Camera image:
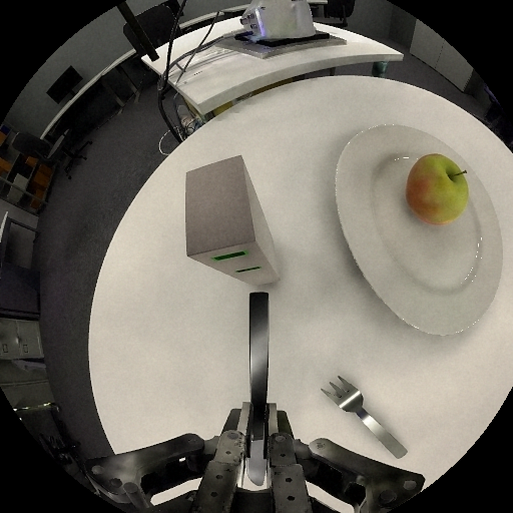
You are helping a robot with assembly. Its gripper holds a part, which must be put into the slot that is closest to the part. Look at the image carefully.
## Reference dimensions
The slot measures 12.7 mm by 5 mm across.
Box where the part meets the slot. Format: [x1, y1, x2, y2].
[190, 230, 330, 370]
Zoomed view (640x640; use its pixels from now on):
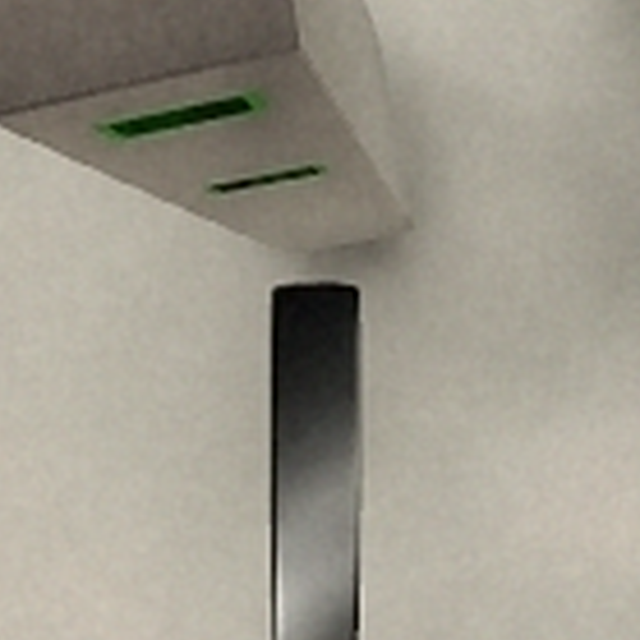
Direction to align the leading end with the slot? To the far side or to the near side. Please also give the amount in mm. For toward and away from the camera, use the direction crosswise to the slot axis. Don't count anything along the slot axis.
Hard to tell from this view: somewhere between 5.0 mm to the near side and 7.0 mm to the far side. A closer look or another angle would help.
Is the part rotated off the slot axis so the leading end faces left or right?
Right
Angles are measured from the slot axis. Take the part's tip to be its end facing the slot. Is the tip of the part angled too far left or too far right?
Too far right
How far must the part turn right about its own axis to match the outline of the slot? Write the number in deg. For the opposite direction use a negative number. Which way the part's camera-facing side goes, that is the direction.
-21
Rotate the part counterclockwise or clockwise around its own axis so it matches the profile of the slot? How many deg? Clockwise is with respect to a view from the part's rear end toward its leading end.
21° counterclockwise
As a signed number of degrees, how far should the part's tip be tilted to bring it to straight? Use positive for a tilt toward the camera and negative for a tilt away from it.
-12°
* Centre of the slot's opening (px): (266, 180)
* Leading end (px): (315, 283)
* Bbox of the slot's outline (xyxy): [211, 166, 319, 192]
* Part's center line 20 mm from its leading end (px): (314, 438)
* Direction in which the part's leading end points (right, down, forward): [0.01, -1.00, 0.06]
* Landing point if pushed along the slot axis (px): (298, 178)
